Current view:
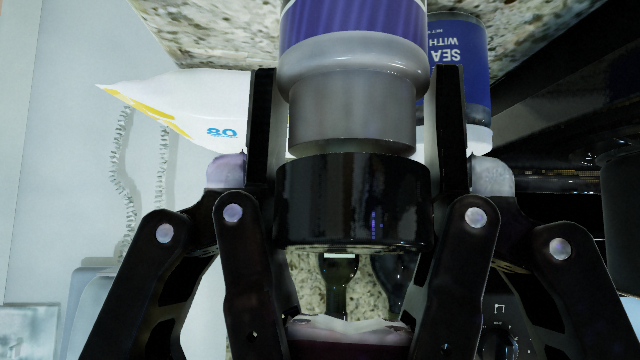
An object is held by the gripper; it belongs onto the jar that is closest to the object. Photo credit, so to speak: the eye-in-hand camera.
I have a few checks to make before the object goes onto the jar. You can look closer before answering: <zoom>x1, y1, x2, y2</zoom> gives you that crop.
<zoom>250, 30, 510, 290</zoom>
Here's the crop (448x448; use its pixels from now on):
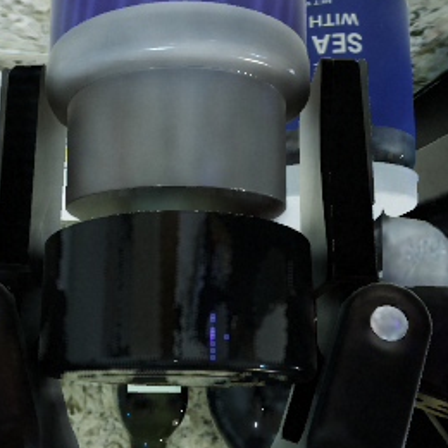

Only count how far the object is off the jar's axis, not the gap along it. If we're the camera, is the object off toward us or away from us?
toward us

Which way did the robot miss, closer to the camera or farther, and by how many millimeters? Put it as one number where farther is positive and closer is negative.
-2 mm

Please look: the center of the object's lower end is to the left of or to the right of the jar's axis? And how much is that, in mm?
0 mm

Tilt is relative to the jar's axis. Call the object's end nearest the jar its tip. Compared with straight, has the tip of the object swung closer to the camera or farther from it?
farther

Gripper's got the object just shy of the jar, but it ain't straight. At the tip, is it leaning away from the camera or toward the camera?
Away

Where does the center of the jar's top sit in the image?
(174, 213)

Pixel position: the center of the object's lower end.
(174, 252)

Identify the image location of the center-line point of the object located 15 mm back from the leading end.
(174, 339)

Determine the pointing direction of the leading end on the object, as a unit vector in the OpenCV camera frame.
[0.02, -0.97, 0.25]

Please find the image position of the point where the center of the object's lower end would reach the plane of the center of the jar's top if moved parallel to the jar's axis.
(175, 210)

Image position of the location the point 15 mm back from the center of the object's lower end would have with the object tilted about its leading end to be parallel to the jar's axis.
(174, 340)

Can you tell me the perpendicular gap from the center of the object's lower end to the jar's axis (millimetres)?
2
